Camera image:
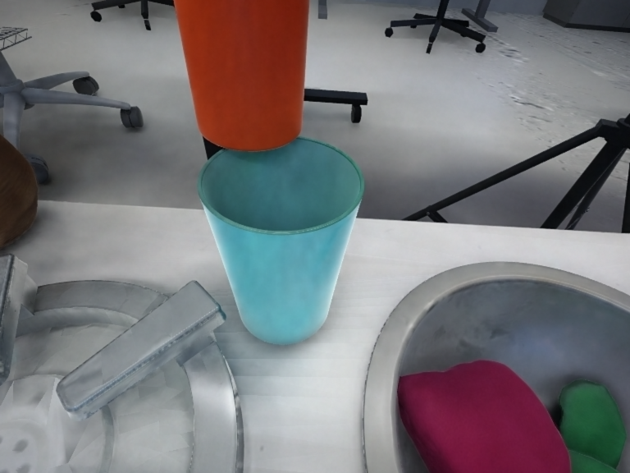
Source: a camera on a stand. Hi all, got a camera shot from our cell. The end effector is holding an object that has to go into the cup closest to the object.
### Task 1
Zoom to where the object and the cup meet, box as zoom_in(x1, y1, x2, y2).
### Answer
zoom_in(110, 0, 430, 320)
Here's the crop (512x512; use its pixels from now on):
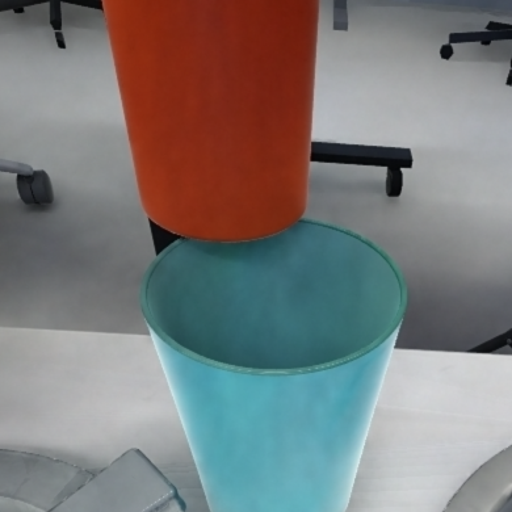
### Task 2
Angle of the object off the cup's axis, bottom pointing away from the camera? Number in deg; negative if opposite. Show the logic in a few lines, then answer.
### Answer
Bottom at [226, 203]
30 mm back along its center line: [215, 33]
If it were straight, that would be at [211, 33]
The difference has a component of 0.5 px further from the camera
At about 1.51 px/mm, that's 0.5 / 1.51 = 0.3 mm
Its top leans asin(0.3 / 30) = 1° that way, so its bottom points nearer to the camera
=> -1
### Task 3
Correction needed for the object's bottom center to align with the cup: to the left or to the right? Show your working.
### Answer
Bottom at [226, 203], cup at [276, 280]
Gap along the axis ≈ 1.9 mm
Pushed straight in, it lands at [227, 211]
Its miss has a component of 45.0 px to the left
Scale that way ≈ 5.16 px/mm
Offset = 45.0 / 5.16 = 8.7 mm
=> right
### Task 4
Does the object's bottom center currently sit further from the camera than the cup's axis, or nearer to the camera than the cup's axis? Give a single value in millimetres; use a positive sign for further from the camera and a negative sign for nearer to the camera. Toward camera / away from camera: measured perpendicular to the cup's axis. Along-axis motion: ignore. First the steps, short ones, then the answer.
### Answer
Bottom at [226, 203], cup at [276, 280]
Gap along the axis ≈ 1.9 mm
Pushed straight in, it lands at [227, 211]
Its miss has a component of 69.6 px further from the camera
Scale that way ≈ 2.73 px/mm
Offset = 69.6 / 2.73 = 25.5 mm
=> 25.5
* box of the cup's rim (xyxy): [146, 218, 401, 368]
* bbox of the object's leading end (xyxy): [142, 169, 306, 245]
